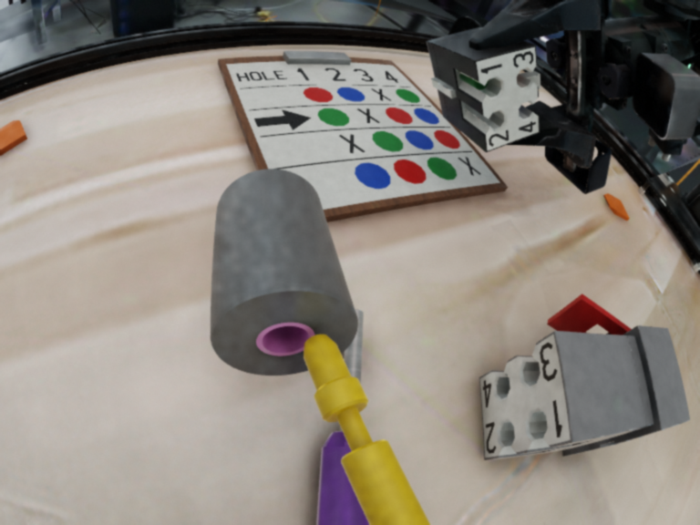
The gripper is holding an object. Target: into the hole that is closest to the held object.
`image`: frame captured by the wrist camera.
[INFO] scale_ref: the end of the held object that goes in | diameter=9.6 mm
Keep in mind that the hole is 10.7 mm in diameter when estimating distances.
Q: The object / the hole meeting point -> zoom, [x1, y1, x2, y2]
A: [130, 230, 400, 500]
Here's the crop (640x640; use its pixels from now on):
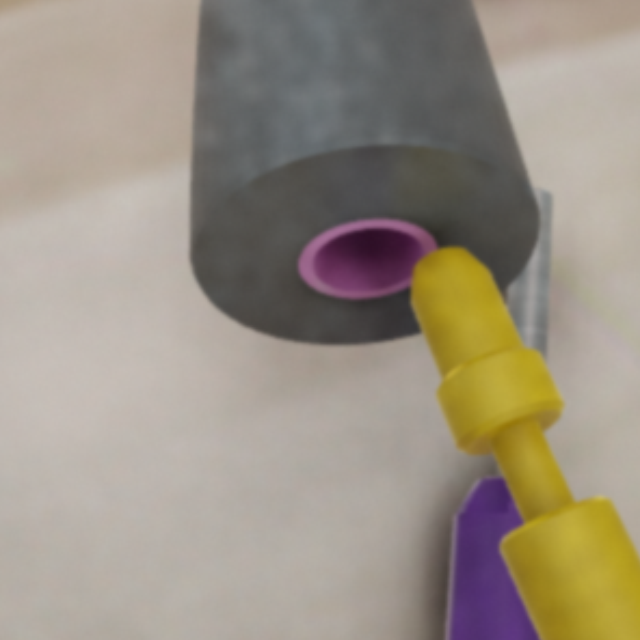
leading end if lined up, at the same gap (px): (372, 285)
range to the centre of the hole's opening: 7.9 cm
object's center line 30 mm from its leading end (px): (576, 569)
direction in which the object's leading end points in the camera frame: [-0.39, -0.70, 0.60]

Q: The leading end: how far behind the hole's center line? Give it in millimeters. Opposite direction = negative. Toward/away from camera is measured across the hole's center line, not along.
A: -2.0
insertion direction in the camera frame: [-0.24, -0.69, 0.69]
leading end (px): (439, 261)
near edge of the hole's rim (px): (360, 229)
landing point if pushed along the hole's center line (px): (434, 238)

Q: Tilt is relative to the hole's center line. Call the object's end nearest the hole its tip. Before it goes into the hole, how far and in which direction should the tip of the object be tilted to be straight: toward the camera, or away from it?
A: 4° away from the camera

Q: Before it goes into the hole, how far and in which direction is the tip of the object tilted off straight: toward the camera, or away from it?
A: 4° toward the camera
